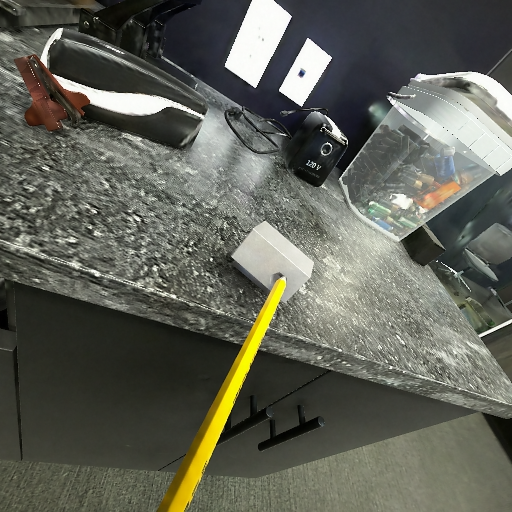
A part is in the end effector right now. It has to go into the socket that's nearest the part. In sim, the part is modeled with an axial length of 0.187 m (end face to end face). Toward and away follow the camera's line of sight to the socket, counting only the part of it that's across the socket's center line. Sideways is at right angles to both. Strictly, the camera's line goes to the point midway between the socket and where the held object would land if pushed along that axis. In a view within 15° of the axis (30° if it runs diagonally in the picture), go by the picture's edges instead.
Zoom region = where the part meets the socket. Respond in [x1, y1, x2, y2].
[240, 240, 340, 340]
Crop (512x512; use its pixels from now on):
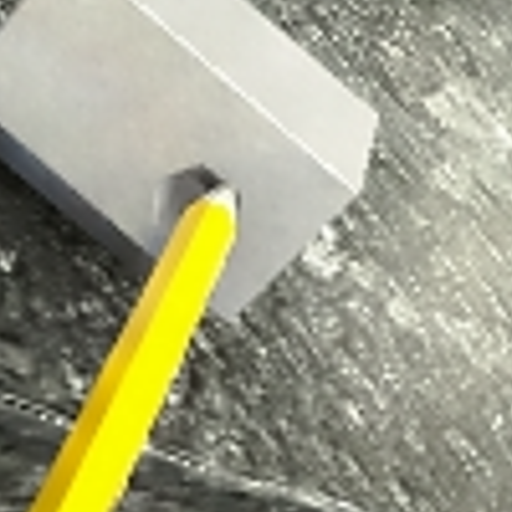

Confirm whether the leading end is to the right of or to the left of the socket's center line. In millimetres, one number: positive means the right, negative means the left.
2.6

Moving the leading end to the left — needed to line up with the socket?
yes

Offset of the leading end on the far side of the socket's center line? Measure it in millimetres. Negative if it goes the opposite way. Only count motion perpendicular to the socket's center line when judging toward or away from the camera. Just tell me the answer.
-6.4

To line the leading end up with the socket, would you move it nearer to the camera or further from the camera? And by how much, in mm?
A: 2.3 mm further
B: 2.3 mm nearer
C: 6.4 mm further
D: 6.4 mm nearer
C

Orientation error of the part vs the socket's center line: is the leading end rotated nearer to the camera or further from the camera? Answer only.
nearer

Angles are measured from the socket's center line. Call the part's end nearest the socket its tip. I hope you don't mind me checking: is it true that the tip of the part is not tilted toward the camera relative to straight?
No

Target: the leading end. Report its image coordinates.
(228, 186)

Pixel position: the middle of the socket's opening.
(194, 209)

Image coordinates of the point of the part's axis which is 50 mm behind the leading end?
(122, 406)

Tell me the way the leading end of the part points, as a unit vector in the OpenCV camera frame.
[0.32, -0.41, 0.85]

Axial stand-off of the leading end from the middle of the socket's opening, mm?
2.0 mm

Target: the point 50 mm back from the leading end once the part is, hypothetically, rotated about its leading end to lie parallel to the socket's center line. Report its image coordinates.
(145, 350)

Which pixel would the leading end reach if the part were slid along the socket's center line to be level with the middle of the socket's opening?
(230, 181)
